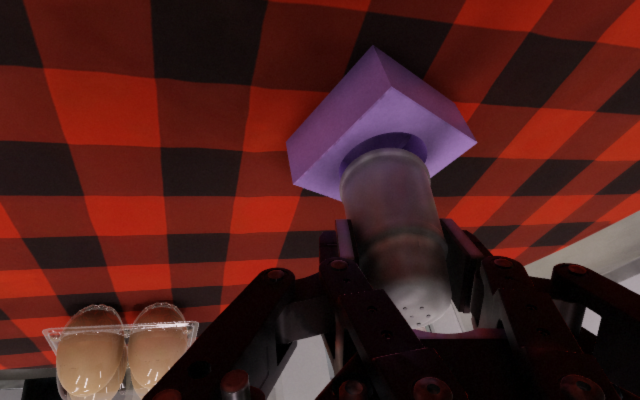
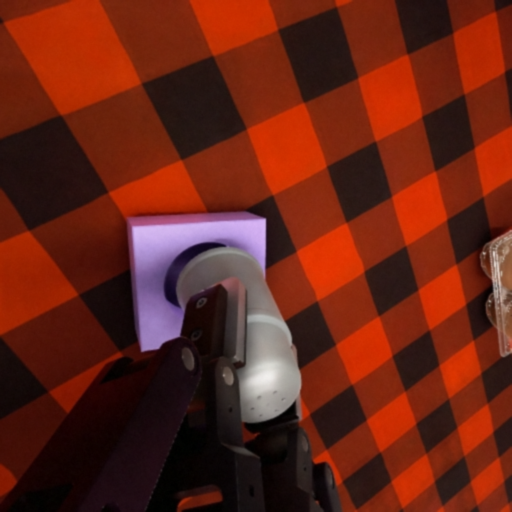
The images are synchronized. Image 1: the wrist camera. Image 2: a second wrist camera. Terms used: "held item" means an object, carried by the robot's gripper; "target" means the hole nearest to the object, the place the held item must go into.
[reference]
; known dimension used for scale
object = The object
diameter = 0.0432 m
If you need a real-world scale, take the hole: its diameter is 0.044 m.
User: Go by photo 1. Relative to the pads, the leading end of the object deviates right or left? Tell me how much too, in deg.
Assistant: 0 deg
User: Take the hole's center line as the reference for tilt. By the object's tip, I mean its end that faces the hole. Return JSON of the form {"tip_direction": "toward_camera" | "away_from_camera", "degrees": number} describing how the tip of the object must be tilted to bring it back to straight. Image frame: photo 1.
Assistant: {"tip_direction": "toward_camera", "degrees": 16}
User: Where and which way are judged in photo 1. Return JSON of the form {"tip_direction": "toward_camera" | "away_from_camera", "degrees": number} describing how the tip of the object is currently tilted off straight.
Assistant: {"tip_direction": "away_from_camera", "degrees": 16}
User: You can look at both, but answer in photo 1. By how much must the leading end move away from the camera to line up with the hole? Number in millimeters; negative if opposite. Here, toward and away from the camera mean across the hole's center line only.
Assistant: -4
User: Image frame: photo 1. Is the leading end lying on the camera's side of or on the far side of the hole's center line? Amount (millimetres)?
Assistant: 4 mm to the far side
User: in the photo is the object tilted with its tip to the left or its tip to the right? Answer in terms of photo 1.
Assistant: right
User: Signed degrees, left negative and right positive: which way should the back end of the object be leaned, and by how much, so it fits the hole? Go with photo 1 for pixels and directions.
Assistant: +4°
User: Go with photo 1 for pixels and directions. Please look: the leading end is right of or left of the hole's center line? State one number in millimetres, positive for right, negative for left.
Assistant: -3
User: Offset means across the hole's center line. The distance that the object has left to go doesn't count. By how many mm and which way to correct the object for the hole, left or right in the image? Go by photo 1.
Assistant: 3 mm right
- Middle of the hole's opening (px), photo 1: (382, 165)
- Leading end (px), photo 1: (383, 184)
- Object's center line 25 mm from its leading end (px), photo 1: (391, 220)
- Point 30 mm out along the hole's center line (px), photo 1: (401, 216)
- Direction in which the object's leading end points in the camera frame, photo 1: [-0.01, -0.64, 0.76]
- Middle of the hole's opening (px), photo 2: (207, 284)
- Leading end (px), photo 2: (220, 284)
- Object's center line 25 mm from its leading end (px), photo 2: (233, 316)
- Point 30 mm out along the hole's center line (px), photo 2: (226, 304)
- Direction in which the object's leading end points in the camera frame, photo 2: [-0.29, -0.49, 0.82]
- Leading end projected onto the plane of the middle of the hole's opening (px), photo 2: (215, 279)
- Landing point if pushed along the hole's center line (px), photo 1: (379, 172)
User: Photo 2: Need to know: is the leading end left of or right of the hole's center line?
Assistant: Right
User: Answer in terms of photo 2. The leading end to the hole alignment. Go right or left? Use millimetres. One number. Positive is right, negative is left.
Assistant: -4
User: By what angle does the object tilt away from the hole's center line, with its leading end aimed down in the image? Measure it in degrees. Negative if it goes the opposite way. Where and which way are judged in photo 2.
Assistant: -16
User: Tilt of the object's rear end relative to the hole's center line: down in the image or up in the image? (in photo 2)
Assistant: Down
